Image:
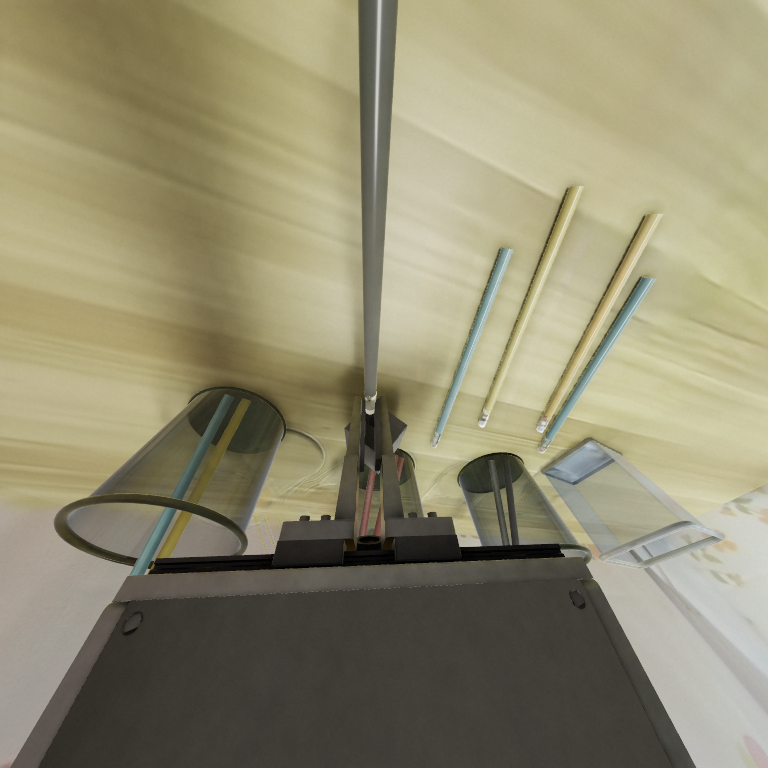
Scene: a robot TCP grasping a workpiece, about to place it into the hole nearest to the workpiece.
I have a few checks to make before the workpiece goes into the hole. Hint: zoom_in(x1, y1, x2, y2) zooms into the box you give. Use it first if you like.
zoom_in(330, 350, 430, 450)
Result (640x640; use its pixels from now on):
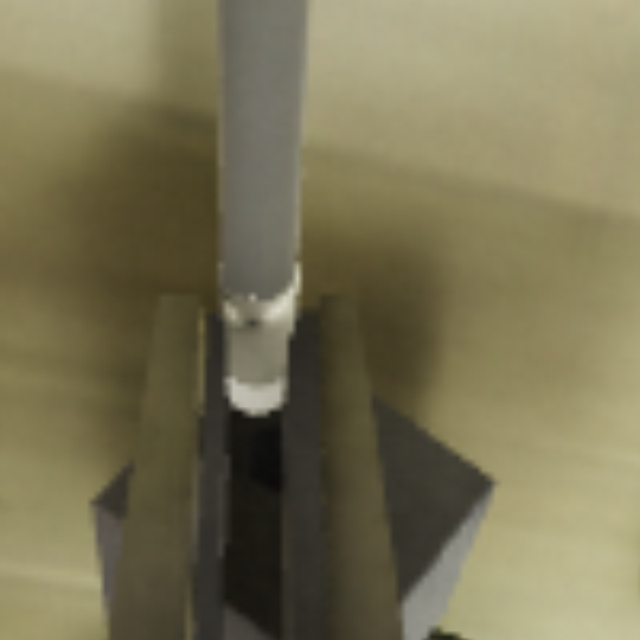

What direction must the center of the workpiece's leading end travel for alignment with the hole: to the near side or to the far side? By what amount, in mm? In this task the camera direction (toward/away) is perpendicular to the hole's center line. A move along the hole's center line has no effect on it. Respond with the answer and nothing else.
far side, 1.2 mm
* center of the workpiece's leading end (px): [256, 389]
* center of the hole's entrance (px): [280, 457]
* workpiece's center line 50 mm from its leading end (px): [262, 77]
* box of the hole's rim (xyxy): [244, 425, 315, 490]
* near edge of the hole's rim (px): [277, 490]
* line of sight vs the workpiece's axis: 30 degrees
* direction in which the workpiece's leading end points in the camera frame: [-0.06, 0.59, 0.80]
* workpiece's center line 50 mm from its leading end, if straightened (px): [282, 82]
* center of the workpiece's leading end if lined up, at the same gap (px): [288, 382]
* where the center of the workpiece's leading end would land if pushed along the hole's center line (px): [250, 463]
